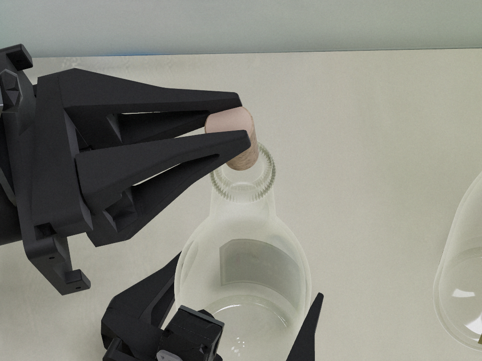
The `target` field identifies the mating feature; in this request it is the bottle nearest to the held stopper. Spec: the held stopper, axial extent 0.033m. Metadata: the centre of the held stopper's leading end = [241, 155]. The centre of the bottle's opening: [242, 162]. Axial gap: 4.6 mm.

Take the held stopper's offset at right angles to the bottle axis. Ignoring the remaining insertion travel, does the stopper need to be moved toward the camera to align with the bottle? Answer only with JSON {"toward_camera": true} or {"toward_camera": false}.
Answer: {"toward_camera": true}

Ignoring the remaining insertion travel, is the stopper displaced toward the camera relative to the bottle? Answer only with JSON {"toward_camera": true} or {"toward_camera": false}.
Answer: {"toward_camera": false}

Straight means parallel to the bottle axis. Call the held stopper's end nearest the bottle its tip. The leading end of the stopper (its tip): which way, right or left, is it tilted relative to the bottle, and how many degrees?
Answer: Right, 10°

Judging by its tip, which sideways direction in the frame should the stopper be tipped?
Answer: Left

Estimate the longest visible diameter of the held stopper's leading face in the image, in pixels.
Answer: 36 px

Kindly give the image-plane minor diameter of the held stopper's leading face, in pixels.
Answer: 32 px

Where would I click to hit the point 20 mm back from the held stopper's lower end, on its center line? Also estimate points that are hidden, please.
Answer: [234, 137]

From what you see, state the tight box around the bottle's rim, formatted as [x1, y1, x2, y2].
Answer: [219, 141, 265, 183]

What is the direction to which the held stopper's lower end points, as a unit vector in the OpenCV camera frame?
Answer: [0.18, 0.39, 0.91]

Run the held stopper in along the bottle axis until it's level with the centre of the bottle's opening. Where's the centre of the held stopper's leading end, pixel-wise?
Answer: [241, 159]

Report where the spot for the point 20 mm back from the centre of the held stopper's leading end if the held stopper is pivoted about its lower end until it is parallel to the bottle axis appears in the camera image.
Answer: [241, 136]
